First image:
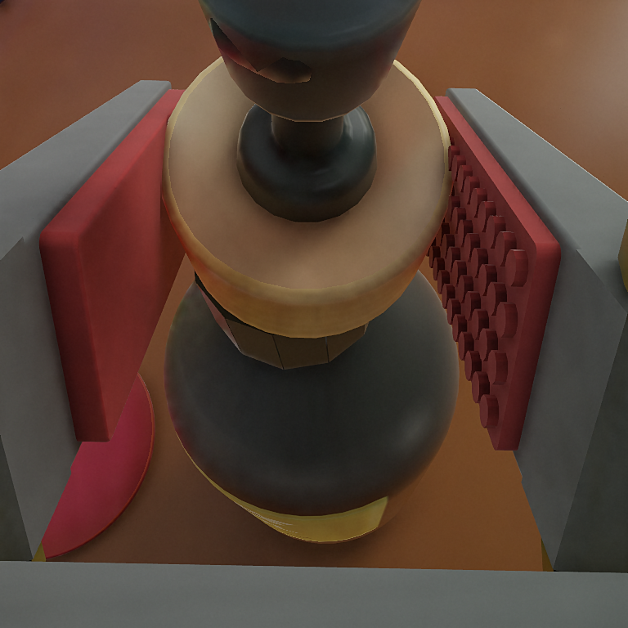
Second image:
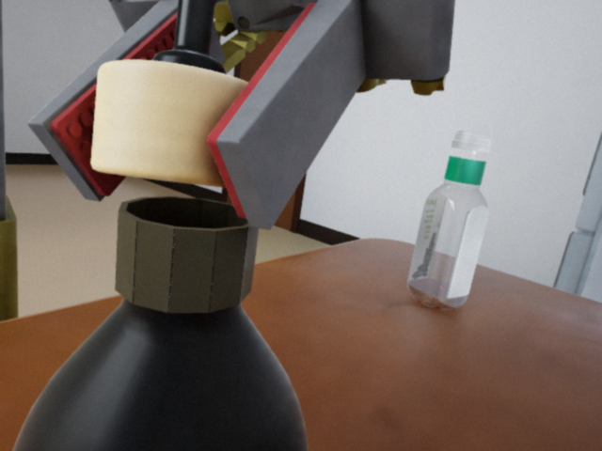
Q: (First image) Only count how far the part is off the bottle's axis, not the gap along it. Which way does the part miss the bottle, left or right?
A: right
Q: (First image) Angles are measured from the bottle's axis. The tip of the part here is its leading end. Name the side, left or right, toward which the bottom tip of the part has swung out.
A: left
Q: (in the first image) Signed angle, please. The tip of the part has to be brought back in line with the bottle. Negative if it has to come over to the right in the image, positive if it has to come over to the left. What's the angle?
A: -3°
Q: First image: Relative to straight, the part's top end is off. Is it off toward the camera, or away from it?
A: toward
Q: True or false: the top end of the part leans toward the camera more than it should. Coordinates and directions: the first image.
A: True
